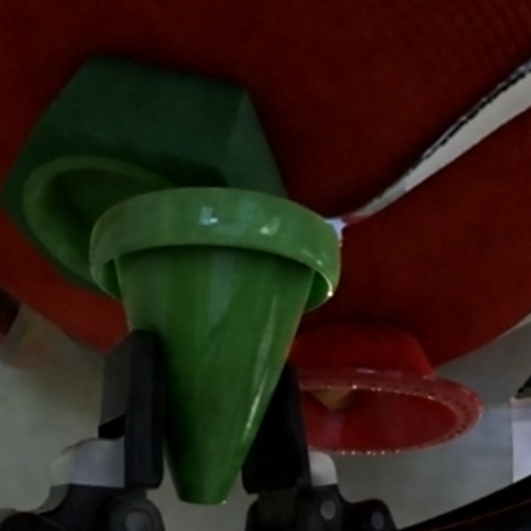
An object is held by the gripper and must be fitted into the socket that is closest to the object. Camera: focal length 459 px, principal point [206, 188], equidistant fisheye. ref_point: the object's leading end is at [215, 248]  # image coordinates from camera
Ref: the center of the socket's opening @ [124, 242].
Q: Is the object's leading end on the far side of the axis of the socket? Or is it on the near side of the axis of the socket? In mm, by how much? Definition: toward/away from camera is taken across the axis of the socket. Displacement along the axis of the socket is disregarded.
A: 31.4 mm to the near side
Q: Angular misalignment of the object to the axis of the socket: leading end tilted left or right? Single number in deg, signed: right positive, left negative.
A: -13
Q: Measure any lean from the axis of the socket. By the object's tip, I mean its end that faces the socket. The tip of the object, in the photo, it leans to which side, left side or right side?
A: left
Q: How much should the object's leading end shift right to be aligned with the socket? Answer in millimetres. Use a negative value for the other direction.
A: -27.8
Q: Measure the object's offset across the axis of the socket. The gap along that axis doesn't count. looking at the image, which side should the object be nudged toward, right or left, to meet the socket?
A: left
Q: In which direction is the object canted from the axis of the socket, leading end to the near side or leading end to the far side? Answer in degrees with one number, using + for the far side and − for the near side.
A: -9
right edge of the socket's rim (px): [218, 277]
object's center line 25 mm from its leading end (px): [211, 334]
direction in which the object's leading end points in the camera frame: [0.05, -0.85, 0.52]
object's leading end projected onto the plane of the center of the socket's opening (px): [223, 220]
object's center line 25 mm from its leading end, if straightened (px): [193, 324]
